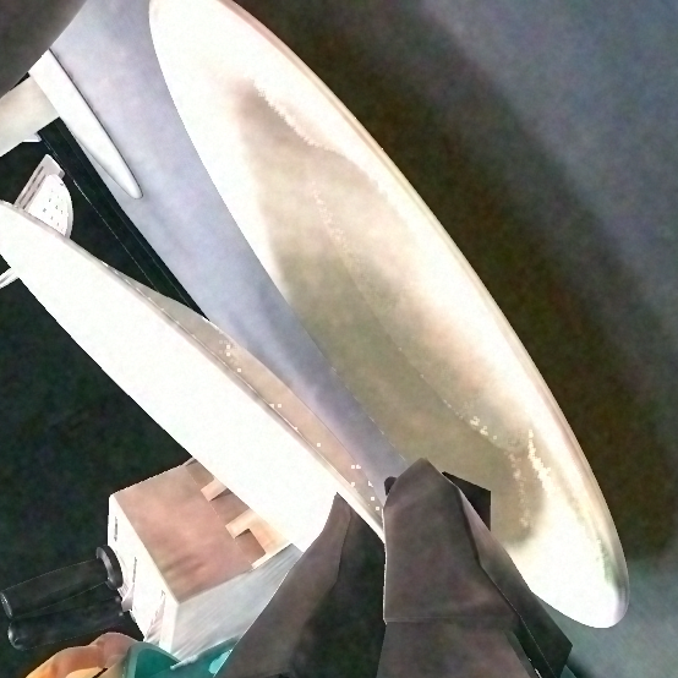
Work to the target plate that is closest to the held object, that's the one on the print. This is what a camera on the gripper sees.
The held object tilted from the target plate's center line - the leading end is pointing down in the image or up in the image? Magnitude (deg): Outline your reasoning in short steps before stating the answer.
Leading end at (262, 407)
10 mm back along its center line: (220, 452)
If it were straight, that would be at (212, 443)
The difference has a component of 11.2 px down in the image
At about 6.24 px/mm, that's 11.2 / 6.24 = 1.8 mm
Its tail end leans asin(1.8 / 10) = 10° that way, so its leading end points up in the image
Answer: up, 10°
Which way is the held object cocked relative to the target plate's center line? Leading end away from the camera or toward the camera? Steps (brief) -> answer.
If it were straight, the held object would be seen about 88° from end-on
It's seen about 80° from end-on
Its tail end leans 88 - 80 = 8° toward the camera, so its leading end points away from the camera
Answer: away
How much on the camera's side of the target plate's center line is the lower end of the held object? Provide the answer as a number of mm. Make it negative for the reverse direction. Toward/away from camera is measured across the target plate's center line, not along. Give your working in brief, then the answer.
Leading end at (262, 407), target plate at (369, 341)
Gap along the axis ≈ 16.6 mm
Pushed straight in, it lands at (343, 347)
Its miss has a component of 24.4 px away from the camera
Scale that way ≈ 1.11 px/mm
Offset = 24.4 / 1.11 = 22.0 mm
Answer: -22.0
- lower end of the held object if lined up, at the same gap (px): (273, 412)
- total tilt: 13°
